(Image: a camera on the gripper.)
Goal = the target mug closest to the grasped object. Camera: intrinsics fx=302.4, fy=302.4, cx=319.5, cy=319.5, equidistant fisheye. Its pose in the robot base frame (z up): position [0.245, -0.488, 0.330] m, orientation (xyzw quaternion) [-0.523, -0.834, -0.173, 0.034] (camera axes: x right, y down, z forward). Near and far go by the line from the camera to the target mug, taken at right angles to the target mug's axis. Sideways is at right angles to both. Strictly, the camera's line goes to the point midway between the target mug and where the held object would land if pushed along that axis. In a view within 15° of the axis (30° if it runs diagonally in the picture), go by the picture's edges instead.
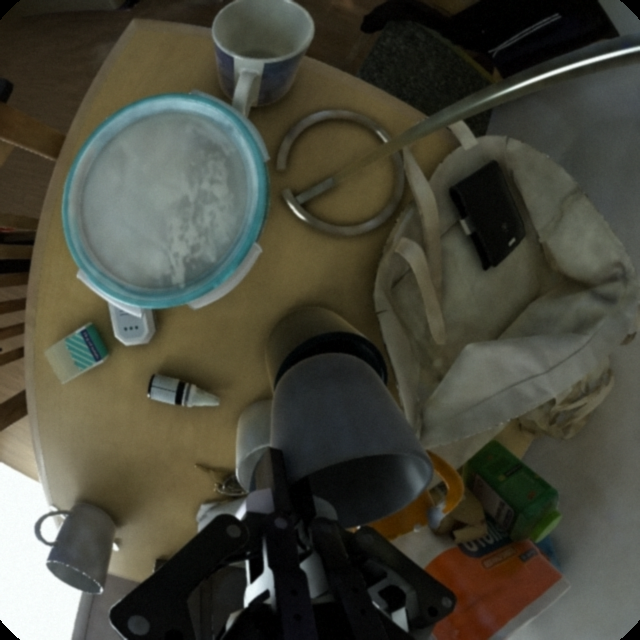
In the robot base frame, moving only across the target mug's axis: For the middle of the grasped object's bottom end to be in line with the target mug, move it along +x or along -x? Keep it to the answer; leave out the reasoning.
+x
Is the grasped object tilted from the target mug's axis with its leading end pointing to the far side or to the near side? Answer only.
Near side
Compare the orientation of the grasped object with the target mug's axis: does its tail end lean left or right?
Left
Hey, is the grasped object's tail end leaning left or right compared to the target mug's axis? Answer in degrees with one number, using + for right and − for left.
-10
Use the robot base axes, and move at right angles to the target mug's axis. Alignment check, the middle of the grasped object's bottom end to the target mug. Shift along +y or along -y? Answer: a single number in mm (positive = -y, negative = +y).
-14
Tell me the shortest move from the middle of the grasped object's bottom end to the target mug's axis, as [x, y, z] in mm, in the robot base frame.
[1.5, 13.9, 0.0]
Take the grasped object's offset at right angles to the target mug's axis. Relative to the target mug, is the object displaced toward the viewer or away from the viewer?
Toward the viewer
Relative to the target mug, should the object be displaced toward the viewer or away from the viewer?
Away from the viewer
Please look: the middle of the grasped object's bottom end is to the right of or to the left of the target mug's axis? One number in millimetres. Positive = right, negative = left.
-7
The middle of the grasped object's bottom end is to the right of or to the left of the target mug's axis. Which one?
Left
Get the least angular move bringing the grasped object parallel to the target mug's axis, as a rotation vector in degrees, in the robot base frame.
[3, -14, 0]
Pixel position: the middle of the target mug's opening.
(334, 389)
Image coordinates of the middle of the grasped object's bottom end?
(326, 395)
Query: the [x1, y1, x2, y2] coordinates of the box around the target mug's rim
[280, 339, 383, 433]
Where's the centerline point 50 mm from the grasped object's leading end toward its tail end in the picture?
(342, 450)
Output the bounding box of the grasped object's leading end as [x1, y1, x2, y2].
[274, 352, 376, 429]
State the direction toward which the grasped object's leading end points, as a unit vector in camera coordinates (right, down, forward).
[-0.17, -0.48, 0.86]
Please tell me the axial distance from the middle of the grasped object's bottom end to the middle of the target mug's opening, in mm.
20 mm
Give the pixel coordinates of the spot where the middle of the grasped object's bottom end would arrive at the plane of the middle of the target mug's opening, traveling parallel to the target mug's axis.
(320, 382)
